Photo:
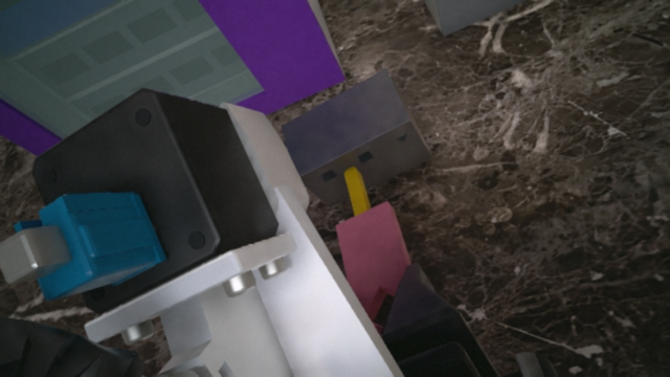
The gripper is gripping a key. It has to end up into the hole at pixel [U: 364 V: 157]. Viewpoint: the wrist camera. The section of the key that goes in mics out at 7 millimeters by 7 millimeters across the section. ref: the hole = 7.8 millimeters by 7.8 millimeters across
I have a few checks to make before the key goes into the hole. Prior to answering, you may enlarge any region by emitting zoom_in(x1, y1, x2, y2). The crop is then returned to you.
zoom_in(300, 120, 410, 230)
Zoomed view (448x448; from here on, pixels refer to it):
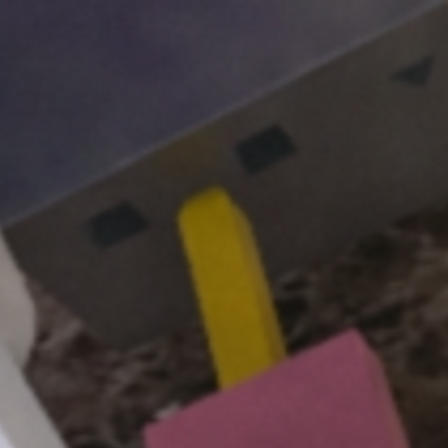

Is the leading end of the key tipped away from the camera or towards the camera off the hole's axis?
Away

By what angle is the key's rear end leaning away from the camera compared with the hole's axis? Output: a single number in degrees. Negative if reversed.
-9

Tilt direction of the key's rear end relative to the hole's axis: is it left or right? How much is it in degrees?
Left, 3°

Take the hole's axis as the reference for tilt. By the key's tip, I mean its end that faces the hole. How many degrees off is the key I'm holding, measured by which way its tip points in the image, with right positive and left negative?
3°

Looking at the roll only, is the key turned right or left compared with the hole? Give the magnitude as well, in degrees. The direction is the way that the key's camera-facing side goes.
Hard to tell from this view: somewhere between 7° left and 26° right. I'd look again from closer, or from another side.

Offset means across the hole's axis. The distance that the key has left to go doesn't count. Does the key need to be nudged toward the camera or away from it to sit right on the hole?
Toward it

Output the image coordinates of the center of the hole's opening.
(261, 151)

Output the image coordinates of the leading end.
(208, 202)

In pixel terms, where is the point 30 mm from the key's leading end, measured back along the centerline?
(258, 386)

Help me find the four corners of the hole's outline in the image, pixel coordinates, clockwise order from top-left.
(222, 151), (277, 123), (299, 150), (245, 177)

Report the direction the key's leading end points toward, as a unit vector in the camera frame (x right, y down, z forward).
[-0.17, -0.74, 0.65]

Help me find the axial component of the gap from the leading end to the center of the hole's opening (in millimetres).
3.7 mm

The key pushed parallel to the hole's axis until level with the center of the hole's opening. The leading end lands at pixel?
(200, 179)

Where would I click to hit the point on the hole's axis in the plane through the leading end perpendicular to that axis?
(269, 173)
